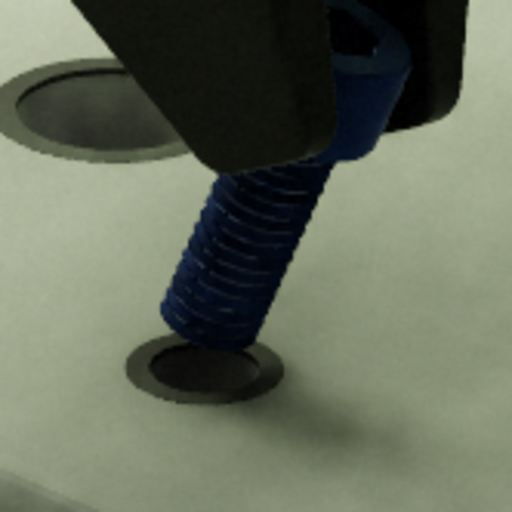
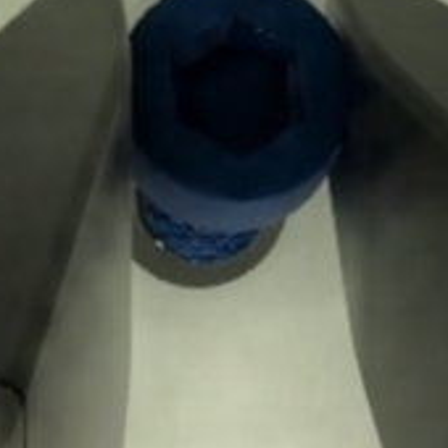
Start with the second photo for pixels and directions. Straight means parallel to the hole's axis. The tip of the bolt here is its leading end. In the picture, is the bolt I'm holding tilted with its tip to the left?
No
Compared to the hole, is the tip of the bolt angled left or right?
Right.
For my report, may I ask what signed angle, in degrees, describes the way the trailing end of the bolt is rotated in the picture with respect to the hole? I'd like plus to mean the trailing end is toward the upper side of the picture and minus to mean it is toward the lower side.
+18°
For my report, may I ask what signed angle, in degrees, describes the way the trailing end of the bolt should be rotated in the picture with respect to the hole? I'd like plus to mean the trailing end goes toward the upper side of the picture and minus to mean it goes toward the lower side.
-18°
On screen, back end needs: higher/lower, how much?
Lower, 18°
